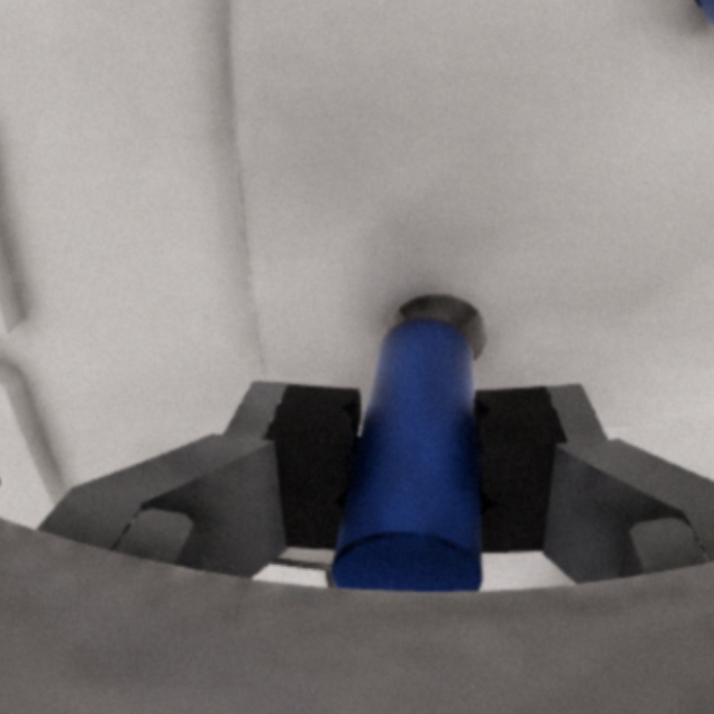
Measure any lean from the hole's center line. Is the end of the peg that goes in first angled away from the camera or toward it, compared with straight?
away
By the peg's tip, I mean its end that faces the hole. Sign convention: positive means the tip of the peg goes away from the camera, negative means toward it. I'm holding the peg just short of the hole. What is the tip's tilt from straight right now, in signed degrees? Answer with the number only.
5
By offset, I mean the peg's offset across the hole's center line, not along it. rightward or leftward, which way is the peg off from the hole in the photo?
leftward
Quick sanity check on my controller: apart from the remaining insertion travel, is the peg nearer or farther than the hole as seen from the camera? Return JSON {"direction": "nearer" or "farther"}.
{"direction": "farther"}
